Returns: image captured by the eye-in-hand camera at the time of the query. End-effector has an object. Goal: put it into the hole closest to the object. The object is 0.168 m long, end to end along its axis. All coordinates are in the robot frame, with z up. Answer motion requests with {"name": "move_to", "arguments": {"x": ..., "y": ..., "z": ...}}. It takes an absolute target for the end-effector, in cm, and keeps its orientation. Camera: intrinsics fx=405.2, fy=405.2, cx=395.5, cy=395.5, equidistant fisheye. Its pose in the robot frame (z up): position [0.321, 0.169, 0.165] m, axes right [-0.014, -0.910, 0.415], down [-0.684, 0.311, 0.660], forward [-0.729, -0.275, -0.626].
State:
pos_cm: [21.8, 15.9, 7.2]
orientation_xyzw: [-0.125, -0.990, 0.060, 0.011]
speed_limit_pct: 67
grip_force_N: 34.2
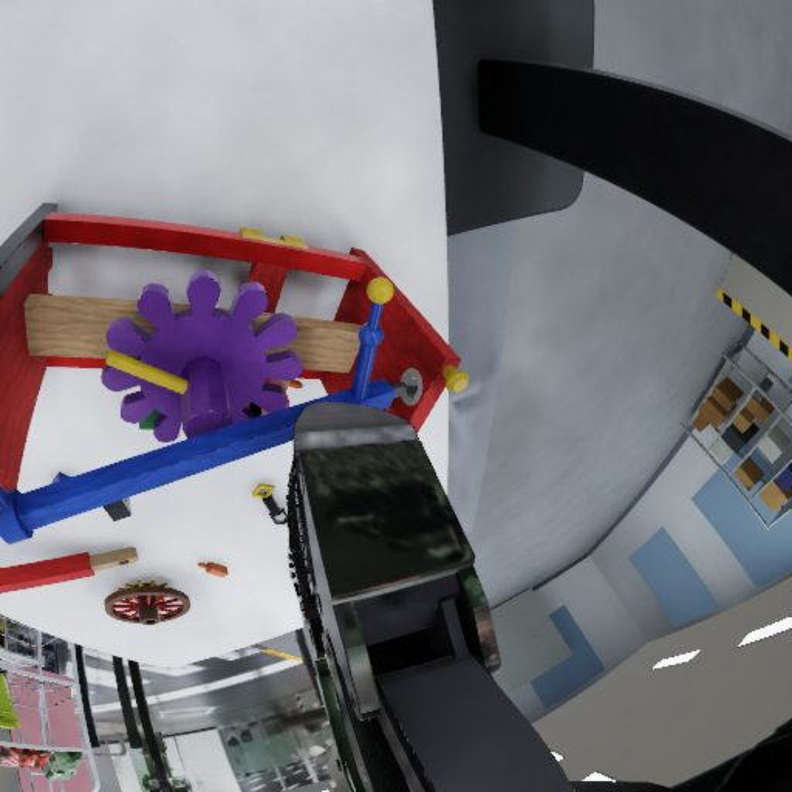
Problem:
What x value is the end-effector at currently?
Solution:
21.8 cm
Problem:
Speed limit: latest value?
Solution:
67%
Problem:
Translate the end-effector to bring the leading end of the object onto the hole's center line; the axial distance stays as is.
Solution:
{"name": "move_to", "arguments": {"x": 21.8, "y": 15.9, "z": 7.2}}
